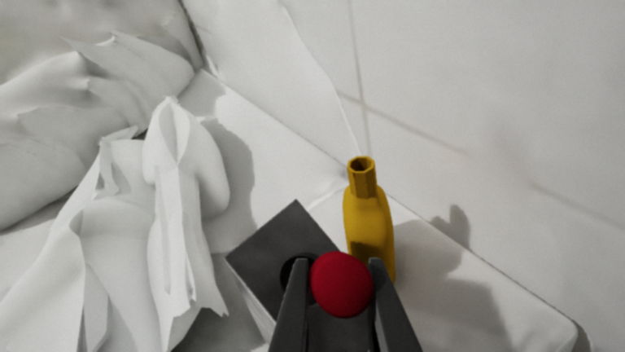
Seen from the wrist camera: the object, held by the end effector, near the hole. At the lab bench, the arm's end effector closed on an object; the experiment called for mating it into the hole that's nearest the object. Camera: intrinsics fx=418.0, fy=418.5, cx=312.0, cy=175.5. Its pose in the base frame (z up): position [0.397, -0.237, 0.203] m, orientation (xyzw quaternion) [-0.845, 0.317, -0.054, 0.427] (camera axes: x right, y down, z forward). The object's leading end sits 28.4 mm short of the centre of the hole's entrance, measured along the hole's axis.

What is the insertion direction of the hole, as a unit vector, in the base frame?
[0.08, 0.62, -0.78]

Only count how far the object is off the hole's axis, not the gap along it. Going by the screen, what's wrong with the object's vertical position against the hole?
It's low

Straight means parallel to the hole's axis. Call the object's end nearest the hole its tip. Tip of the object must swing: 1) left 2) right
1

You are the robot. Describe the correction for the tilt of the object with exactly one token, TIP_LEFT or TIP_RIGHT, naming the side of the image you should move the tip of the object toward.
TIP_LEFT

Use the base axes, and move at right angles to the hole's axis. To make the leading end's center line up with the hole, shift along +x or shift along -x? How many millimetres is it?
-x, 3 mm

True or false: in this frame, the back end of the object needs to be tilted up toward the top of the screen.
True

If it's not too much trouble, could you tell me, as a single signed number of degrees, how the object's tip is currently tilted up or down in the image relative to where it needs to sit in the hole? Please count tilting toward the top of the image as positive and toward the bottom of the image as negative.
+5°

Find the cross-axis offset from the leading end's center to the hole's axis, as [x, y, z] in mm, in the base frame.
[-3.4, 3.6, 2.5]
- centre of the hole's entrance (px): (306, 279)
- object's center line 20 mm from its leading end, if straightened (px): (354, 278)
